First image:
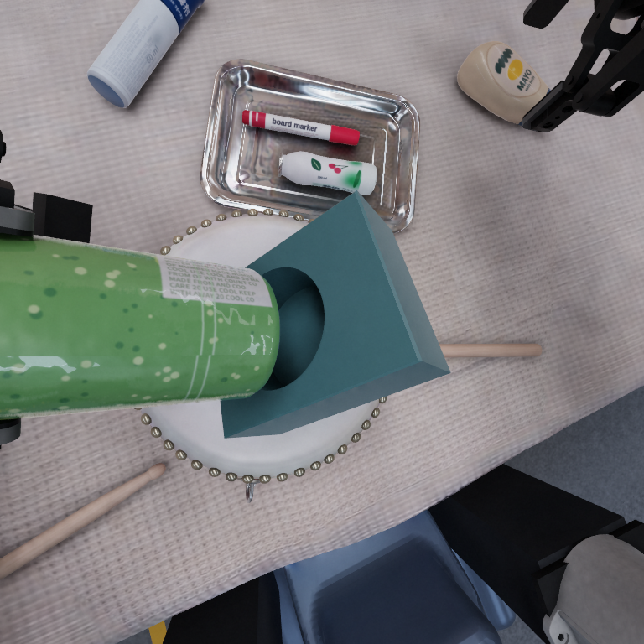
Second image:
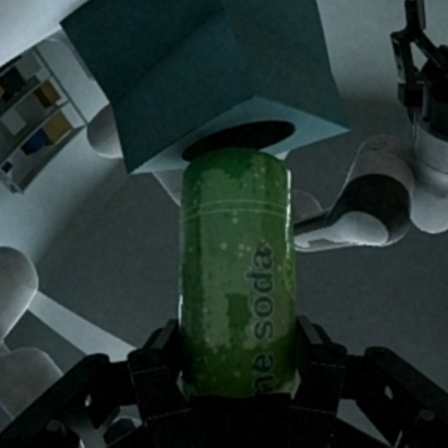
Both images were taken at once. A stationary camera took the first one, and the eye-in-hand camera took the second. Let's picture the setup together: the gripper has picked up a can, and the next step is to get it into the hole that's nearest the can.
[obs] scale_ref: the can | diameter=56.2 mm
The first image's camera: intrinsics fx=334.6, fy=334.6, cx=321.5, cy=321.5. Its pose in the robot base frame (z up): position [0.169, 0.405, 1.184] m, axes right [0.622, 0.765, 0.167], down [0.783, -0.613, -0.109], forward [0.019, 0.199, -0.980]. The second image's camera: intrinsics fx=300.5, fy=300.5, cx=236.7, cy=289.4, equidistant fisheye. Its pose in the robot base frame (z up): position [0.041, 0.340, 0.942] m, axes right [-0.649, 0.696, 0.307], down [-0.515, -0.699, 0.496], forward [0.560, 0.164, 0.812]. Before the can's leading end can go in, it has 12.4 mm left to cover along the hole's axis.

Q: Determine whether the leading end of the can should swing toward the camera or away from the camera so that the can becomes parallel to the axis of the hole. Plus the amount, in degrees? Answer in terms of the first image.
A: Away, 17°
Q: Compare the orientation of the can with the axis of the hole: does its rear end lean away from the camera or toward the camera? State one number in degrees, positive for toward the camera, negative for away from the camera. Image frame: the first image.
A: -17
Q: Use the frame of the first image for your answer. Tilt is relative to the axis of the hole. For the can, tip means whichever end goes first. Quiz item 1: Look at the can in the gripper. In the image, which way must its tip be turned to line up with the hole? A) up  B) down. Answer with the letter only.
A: B
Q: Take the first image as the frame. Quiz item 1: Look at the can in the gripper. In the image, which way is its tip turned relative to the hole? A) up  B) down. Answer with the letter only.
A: A
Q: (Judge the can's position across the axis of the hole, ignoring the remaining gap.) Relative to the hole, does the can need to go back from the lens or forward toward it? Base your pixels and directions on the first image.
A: Back from the lens, 3.4 mm.
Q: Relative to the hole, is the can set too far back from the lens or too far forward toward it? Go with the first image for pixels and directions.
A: Too far forward toward the lens, 3.4 mm.
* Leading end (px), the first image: (255, 333)
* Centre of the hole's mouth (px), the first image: (272, 326)
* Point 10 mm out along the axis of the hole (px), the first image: (257, 322)
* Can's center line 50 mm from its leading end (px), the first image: (127, 329)
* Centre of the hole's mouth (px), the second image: (239, 143)
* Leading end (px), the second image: (236, 168)
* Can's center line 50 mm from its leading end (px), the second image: (237, 262)
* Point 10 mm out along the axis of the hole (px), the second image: (244, 160)
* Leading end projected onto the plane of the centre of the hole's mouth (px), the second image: (230, 147)
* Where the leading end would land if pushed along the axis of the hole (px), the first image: (273, 338)
